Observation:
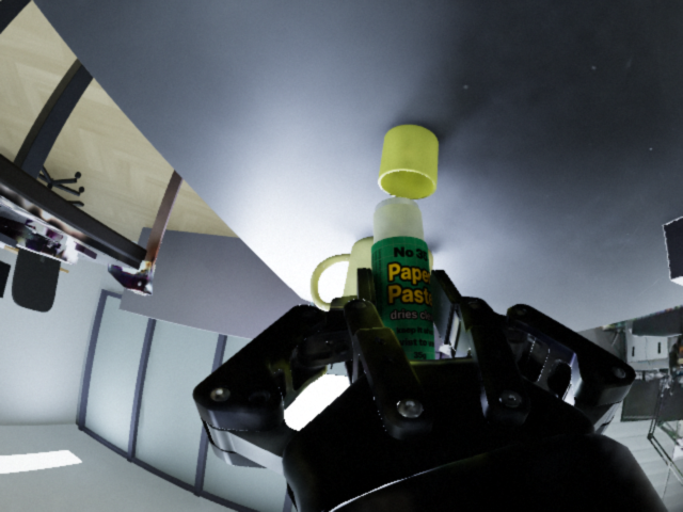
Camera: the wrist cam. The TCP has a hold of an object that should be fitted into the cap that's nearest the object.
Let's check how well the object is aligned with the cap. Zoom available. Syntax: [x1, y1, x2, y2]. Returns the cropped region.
[300, 80, 550, 330]
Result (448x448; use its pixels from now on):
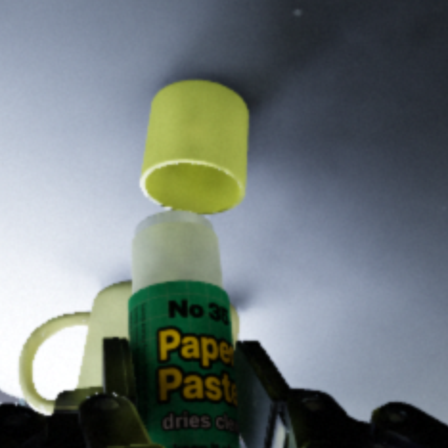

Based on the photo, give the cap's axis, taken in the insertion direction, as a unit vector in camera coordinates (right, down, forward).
[0.17, -0.94, 0.29]

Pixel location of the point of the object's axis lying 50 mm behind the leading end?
(182, 386)

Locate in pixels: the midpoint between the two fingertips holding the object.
(179, 371)

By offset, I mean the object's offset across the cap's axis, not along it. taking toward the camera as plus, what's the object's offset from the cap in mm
-18.5 mm

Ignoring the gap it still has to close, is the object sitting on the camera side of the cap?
No

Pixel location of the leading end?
(173, 230)

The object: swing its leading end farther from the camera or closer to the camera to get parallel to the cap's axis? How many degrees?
Closer, 5°

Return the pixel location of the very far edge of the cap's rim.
(189, 212)

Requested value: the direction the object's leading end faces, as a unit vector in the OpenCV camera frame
[0.02, -0.92, 0.40]

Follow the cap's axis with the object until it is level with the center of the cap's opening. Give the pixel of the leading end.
(175, 217)

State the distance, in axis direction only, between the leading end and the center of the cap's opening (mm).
4.7 mm

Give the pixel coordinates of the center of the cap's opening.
(192, 189)

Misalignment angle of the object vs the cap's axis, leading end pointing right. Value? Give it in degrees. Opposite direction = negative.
-9

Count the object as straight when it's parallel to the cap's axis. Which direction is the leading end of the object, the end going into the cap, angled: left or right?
left
